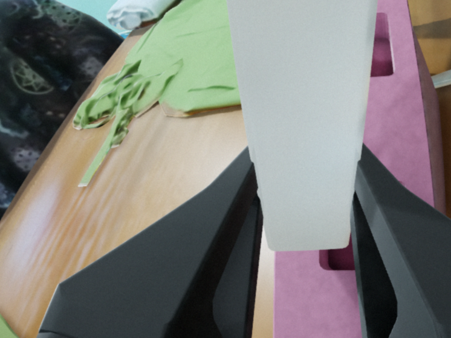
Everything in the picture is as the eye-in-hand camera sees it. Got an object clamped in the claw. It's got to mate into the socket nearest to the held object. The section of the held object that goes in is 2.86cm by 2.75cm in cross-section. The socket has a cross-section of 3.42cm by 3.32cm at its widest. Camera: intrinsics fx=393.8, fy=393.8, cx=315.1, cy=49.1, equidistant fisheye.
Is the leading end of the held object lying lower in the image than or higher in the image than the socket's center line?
Higher
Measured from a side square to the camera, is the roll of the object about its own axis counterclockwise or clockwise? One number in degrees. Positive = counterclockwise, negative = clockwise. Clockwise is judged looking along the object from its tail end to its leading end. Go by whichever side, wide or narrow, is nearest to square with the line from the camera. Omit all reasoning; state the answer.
2
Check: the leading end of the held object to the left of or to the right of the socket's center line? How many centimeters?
Left, 1.97 cm
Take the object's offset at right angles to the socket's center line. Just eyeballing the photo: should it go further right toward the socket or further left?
It should go further right.
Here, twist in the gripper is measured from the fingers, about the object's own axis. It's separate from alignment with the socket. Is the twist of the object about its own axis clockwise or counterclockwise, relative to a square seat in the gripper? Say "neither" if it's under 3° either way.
Counterclockwise
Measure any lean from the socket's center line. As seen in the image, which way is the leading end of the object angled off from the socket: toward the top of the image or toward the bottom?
bottom
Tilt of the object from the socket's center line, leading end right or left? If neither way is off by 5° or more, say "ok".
Left
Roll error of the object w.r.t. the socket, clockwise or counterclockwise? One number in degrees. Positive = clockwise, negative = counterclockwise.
-7
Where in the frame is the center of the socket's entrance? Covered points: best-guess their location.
(363, 225)
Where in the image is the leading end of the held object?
(305, 217)
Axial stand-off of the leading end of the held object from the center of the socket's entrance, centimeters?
Can't tell exactly when looking along the axis: probably 0.00 to 1.00 cm. A look from the side would help.
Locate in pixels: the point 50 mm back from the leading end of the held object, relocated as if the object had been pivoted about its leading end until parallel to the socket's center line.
(262, 189)
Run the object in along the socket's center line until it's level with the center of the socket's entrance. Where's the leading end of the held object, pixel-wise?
(310, 220)
